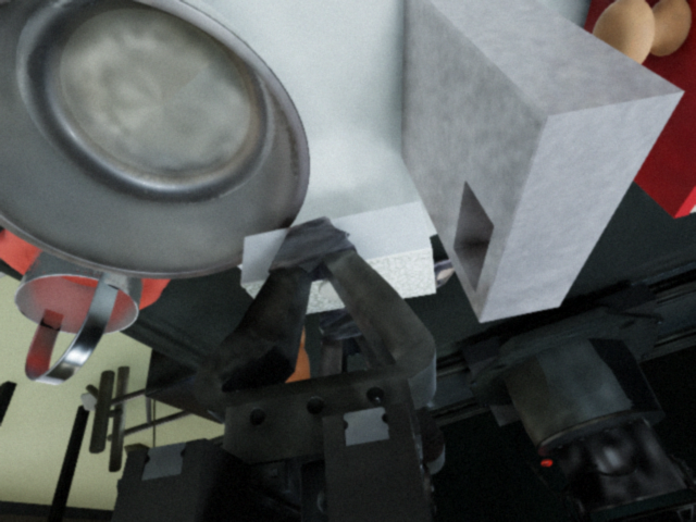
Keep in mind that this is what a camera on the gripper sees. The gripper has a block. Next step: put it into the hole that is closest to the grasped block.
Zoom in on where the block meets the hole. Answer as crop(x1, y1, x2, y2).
crop(190, 0, 570, 380)
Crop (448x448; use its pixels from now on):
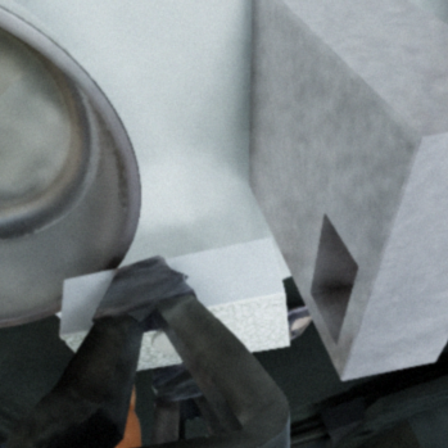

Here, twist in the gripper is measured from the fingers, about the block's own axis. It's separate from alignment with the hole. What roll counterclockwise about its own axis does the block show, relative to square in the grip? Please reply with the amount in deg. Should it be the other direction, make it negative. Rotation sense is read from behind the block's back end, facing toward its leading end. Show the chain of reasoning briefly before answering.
Across its leading end, its midline runs from (274, 267) to (288, 322)
Square in the fingers, that would run from (275, 269) to (287, 320)
So it's rolled about 7° clockwise
=> -7

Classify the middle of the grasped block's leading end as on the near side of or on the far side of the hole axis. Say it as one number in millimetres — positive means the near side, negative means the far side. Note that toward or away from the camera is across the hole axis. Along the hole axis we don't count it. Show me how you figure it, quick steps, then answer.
Leading end at (281, 293), hole at (330, 281)
Gap along the axis ≈ 11.6 mm
Pushed straight in, it lands at (314, 287)
Its miss has a component of 17.0 px to the far side
Scale that way ≈ 1.1 px/mm
Offset = 17.0 / 1.1 = 15.5 mm
=> -15.5

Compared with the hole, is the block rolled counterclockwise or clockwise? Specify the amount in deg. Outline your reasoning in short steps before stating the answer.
Across its leading end, its midline runs from (274, 267) to (288, 322)
Matched to the hole, that would run from (275, 269) to (287, 320)
So it's rolled about 7° clockwise
=> 7° clockwise

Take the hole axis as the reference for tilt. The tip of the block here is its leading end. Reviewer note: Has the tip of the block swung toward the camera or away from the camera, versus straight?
The tip has swung 11° toward the camera.

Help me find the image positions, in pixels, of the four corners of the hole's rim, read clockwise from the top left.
(324, 211), (358, 266), (336, 346), (310, 292)

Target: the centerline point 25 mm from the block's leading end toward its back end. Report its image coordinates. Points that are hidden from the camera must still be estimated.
(208, 308)

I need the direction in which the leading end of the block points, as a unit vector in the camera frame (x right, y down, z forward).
[0.97, -0.19, -0.14]
